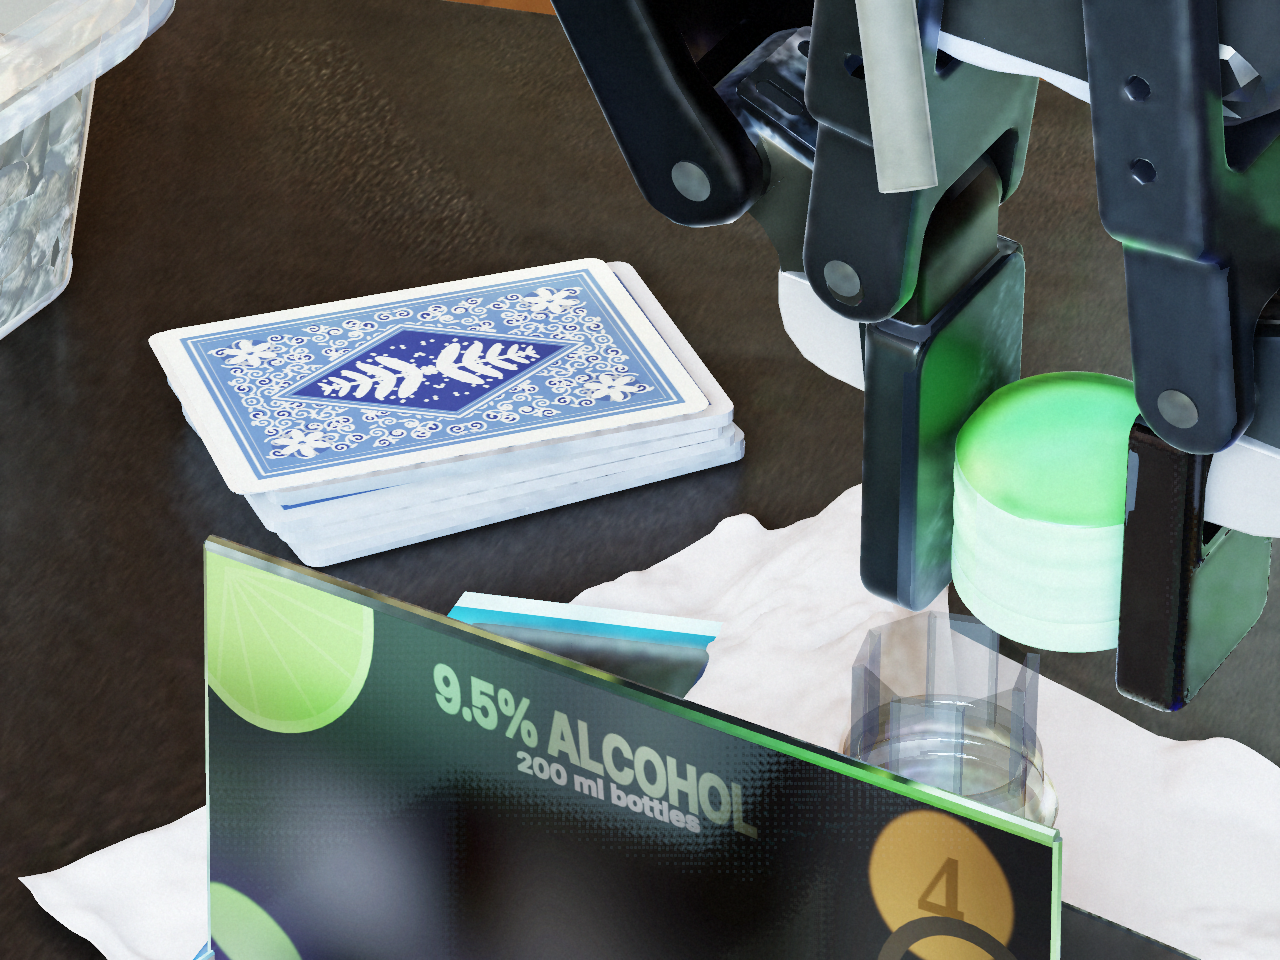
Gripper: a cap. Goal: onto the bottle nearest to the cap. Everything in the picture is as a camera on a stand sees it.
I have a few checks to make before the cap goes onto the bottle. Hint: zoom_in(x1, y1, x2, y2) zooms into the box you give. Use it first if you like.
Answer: zoom_in(630, 310, 1280, 960)
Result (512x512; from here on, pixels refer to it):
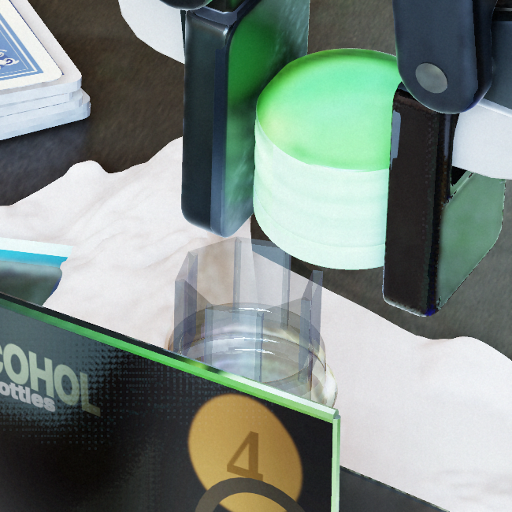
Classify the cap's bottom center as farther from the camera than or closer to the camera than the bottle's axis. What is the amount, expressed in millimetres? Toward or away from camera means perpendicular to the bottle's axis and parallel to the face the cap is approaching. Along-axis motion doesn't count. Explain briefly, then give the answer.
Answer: Bottom at x=348, y=206, bottle at x=248, y=276
Gap along the axis ≈ 14.1 mm
Pushed straight on, it lands at x=344, y=293
Its miss has a component of 13.4 px closer to the camera
Scale that way ≈ 3.94 px/mm
Offset = 13.4 / 3.94 = 3.4 mm
Answer: 3.4 mm closer
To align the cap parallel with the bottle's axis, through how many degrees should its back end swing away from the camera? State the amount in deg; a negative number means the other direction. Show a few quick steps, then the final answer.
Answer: If it were straight, the cap would be seen about 58° from end-on
It's seen about 48° from end-on
Its back end leans 58 - 48 = 10° closer to the camera, so its bottom points farther from the camera
Answer: 10
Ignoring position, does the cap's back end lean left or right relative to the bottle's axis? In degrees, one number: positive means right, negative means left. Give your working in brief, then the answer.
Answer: Bottom at x=348, y=206
10 mm back along its center line: x=350, y=150
If it were straight, that would be at x=351, y=142
The difference has a component of 0.8 px left
At about 7.51 px/mm, that's 0.8 / 7.51 = 0.1 mm
Its back end leans asin(0.1 / 10) = 1° that way, so its bottom points right
Answer: -1
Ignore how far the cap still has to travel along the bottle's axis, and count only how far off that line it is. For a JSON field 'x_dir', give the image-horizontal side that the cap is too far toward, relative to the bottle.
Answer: right
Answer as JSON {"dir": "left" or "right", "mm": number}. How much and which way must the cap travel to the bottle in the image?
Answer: {"dir": "left", "mm": 13.2}
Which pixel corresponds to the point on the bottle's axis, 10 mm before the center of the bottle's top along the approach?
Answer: x=250, y=214
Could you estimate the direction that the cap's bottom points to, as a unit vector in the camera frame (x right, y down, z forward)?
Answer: [0.03, 0.76, 0.65]
